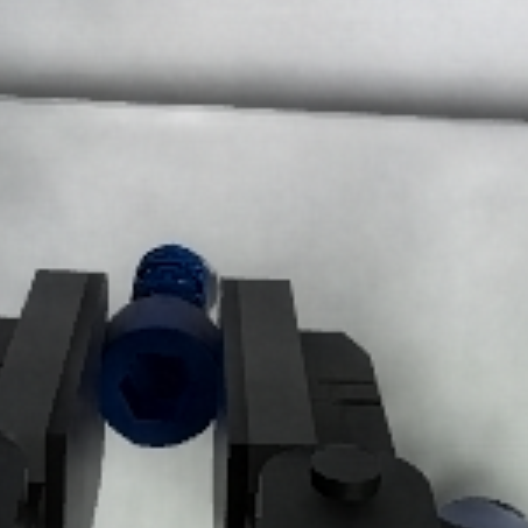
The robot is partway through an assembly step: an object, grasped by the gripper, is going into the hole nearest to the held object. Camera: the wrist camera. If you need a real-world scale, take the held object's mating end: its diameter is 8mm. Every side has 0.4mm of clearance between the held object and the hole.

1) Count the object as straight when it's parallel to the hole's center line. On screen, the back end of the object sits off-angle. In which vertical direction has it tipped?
Down
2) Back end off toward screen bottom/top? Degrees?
Toward screen bottom, 24°
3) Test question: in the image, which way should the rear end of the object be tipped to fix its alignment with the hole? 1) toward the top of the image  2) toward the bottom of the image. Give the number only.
1
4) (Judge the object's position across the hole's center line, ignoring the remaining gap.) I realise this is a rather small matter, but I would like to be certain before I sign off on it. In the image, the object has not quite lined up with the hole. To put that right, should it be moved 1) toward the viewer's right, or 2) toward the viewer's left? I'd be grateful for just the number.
1
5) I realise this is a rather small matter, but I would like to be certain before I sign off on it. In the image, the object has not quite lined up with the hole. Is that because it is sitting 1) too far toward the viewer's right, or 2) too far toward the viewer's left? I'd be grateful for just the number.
2
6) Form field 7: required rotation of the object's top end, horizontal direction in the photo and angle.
Right, 2°
